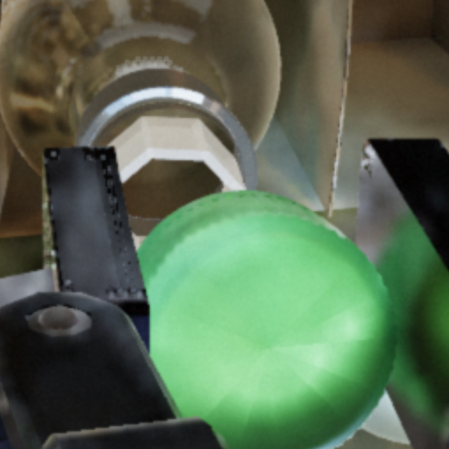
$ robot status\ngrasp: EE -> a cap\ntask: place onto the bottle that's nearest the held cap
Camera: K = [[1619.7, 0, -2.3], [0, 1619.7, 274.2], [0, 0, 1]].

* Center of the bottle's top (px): (172, 218)
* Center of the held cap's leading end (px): (240, 310)
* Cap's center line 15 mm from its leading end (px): (265, 343)
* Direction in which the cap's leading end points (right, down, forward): [-0.02, -0.19, 0.98]
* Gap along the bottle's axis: 45.2 mm
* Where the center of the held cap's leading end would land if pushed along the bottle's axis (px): (196, 165)
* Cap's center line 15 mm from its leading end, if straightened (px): (259, 375)
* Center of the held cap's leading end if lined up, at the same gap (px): (210, 373)

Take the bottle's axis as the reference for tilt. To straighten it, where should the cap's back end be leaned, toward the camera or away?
It should be leaned away from the camera.

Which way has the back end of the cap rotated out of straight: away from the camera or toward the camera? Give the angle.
Toward the camera, 12°

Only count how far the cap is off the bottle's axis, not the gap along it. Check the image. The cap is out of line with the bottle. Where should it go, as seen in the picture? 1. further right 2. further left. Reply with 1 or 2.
2

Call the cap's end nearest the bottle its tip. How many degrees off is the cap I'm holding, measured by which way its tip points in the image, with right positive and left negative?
-5°

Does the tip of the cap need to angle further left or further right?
Further right

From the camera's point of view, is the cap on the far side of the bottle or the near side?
The near side

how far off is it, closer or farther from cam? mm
closer, 6.4 mm
